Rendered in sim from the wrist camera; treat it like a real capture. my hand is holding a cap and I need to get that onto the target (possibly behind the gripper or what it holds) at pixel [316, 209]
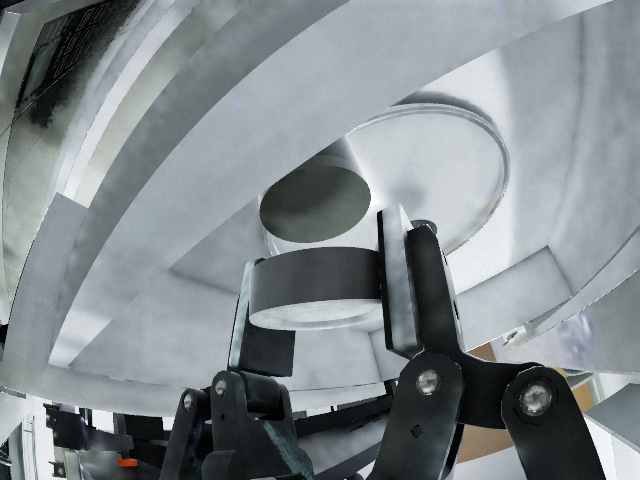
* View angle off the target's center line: 49°
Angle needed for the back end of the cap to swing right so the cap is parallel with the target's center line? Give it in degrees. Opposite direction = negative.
7
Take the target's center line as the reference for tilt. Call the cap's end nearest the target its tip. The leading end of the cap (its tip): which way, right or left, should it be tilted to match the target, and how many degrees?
Left, 7°
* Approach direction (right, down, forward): [-0.19, -0.80, 0.57]
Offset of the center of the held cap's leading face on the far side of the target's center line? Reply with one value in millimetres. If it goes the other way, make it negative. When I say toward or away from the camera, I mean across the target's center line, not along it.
-4.4
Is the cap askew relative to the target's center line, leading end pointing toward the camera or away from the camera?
Toward
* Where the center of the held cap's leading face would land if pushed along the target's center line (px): (305, 203)
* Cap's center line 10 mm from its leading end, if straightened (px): (328, 307)
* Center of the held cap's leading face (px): (321, 275)
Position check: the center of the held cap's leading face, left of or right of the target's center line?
Left
